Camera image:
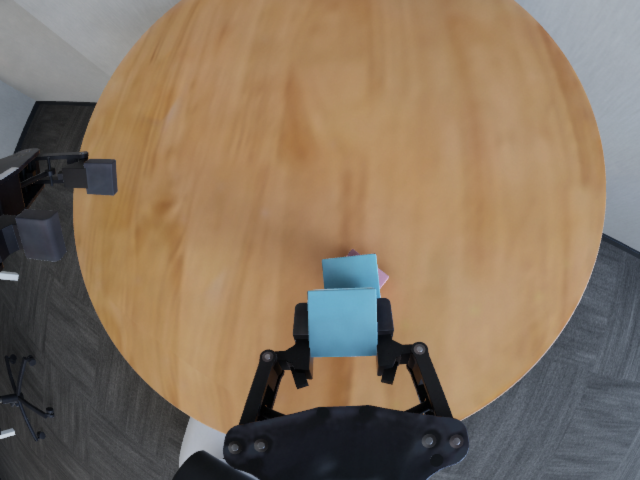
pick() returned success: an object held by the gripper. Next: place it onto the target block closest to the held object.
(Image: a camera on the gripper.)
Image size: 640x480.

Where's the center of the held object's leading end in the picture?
(344, 316)
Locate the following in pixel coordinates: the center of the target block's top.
(351, 283)
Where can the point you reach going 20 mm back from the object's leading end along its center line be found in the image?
(343, 321)
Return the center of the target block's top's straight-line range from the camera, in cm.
16.7 cm
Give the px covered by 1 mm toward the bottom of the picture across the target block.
1.8
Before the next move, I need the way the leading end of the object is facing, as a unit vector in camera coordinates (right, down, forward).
[0.10, 0.14, 0.99]
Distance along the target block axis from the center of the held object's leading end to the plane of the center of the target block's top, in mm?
Hard to tell from nearly end-on: about 0 to 18 mm. A side view would settle it.
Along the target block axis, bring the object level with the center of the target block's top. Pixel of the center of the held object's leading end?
(344, 315)
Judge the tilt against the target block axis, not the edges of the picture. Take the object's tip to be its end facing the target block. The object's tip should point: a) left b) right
b
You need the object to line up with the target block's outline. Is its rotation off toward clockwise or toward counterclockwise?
It's off toward clockwise.
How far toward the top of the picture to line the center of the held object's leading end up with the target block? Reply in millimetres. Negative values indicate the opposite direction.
+17
